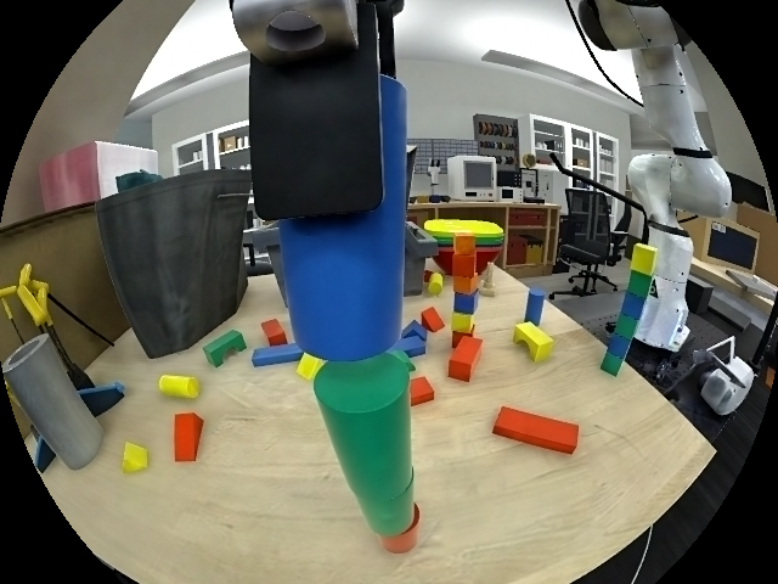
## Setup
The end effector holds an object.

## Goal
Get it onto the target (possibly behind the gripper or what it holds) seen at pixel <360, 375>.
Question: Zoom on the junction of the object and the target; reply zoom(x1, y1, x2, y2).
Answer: zoom(190, 160, 470, 440)
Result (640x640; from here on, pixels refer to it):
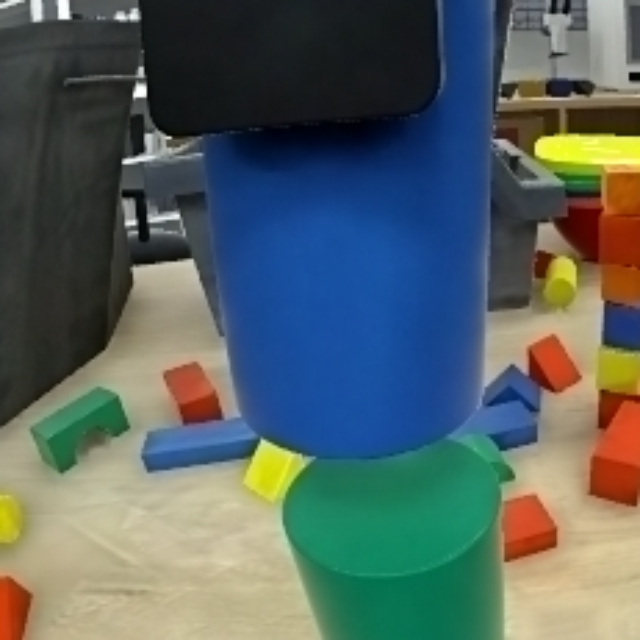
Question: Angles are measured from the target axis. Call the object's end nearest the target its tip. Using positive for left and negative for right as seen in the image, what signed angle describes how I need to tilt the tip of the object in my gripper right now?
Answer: -3.9°
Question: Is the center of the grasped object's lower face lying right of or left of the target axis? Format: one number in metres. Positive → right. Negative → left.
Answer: -0.002
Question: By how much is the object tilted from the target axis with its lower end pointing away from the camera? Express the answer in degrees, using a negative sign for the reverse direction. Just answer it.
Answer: 0.9
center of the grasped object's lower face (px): (359, 387)
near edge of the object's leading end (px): (369, 462)
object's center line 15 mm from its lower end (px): (351, 266)
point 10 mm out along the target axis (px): (380, 430)
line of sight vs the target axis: 50.4°
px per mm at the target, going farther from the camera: 4.8
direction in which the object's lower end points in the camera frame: [-0.01, 0.92, 0.39]
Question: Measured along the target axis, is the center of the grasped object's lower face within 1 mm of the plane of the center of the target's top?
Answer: no
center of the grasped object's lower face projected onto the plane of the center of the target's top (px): (376, 493)
